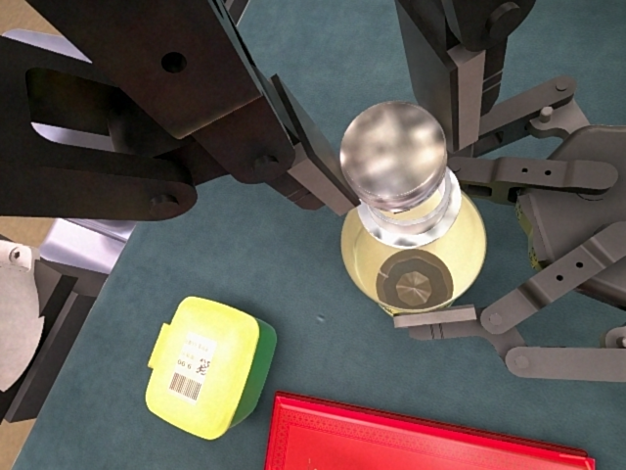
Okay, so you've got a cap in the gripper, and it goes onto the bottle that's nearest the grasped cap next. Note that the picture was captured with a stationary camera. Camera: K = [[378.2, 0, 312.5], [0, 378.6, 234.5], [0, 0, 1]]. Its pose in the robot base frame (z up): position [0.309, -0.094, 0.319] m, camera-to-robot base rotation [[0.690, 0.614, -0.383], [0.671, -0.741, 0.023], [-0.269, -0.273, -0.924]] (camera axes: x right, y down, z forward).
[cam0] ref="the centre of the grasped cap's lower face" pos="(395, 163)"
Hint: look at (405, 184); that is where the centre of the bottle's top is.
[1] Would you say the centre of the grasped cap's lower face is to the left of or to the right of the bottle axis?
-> Left

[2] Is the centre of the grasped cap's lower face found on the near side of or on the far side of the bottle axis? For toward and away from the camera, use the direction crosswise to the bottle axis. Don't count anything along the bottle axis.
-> Far side

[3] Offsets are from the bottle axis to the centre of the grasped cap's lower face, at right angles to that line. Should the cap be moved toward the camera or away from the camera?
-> toward the camera
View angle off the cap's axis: 17.8 deg
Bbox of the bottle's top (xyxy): [363, 145, 451, 225]

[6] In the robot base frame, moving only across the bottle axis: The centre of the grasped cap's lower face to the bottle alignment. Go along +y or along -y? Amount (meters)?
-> 0.002 m -y

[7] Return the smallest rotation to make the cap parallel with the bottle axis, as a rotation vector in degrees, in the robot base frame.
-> [-8, -5, 0]

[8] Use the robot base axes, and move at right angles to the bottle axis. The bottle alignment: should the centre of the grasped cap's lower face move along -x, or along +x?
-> +x

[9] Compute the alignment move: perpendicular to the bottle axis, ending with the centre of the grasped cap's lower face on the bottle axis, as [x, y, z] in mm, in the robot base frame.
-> [5.4, -2.0, 0.0]
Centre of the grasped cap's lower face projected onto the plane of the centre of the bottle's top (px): (395, 169)
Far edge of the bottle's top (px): (400, 146)
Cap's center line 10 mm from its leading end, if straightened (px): (392, 146)

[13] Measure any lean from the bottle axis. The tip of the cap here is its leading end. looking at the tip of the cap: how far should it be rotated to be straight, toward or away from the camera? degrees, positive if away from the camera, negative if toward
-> -9.1°

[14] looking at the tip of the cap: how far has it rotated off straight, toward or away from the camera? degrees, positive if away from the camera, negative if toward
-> +9.1°
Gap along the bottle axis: 0.003 m

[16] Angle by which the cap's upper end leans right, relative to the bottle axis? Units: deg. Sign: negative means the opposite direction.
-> -2.9

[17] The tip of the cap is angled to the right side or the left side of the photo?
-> It is angled to the right side.
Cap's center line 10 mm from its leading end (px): (391, 152)
